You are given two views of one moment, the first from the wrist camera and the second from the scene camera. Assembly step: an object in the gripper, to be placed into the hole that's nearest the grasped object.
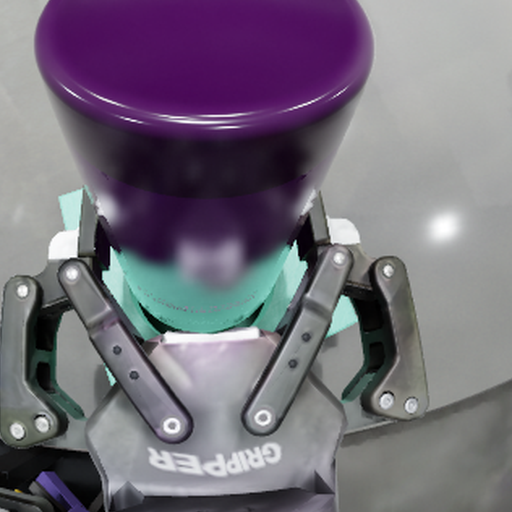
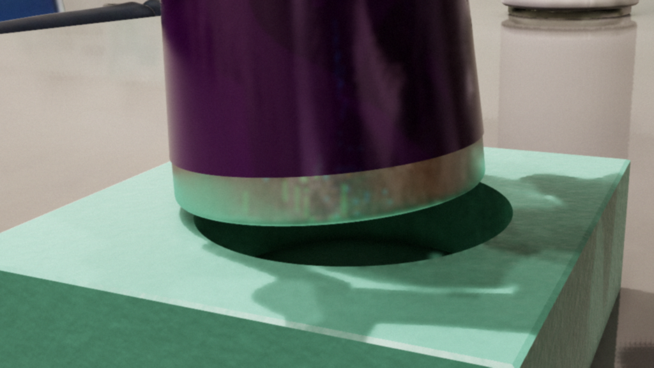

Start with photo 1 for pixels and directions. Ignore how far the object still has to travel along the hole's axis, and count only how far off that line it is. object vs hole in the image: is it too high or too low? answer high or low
high
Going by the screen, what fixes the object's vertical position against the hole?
Bring it lower
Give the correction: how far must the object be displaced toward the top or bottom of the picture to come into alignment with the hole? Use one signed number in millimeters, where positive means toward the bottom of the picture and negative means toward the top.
+8 mm
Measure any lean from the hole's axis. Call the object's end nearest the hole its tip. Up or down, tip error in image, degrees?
Down 5°
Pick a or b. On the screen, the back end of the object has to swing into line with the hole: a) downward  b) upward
a
